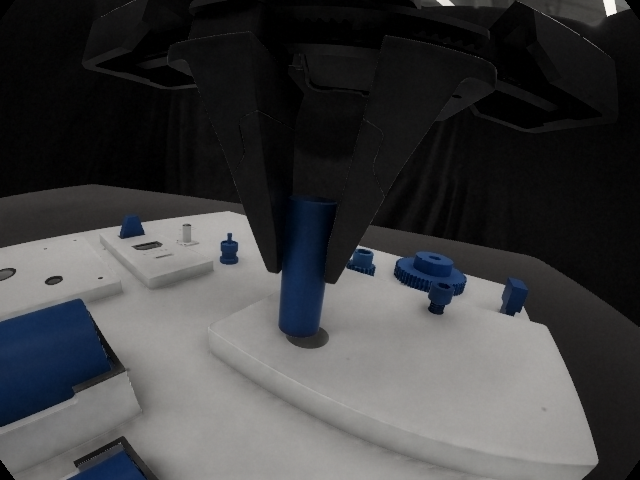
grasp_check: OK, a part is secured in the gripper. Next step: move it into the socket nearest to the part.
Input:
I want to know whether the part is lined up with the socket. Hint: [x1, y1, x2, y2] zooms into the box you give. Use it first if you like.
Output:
[170, 160, 370, 360]
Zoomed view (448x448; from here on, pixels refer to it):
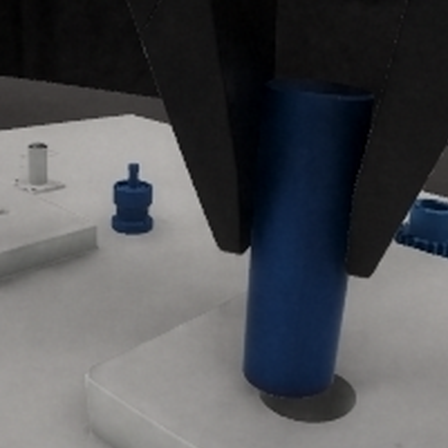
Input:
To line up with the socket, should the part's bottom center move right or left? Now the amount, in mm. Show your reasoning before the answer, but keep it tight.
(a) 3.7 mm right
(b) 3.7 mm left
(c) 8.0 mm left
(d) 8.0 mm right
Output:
Bottom at [288, 372], socket at [307, 392]
Gap along the axis ≈ 1.7 mm
Pushed straight in, it lands at [287, 380]
Its miss has a component of 21.5 px left
Scale that way ≈ 5.74 px/mm
Offset = 21.5 / 5.74 = 3.7 mm
Answer: a
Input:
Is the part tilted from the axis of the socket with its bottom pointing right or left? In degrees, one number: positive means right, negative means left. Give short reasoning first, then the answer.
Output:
Bottom at [288, 372]
30 mm back along its center line: [305, 212]
If it were straight, that would be at [307, 211]
The difference has a component of 1.9 px left
At about 6.42 px/mm, that's 1.9 / 6.42 = 0.3 mm
Its upper end leans asin(0.3 / 30) = 1° that way, so its bottom points right
Answer: 1
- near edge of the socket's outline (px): [304, 421]
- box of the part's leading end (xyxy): [242, 348, 334, 400]
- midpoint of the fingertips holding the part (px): [290, 257]
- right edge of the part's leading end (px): [334, 378]
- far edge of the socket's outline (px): [310, 366]
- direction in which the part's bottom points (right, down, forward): [-0.12, 0.96, 0.27]
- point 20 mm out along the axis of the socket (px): [321, 289]
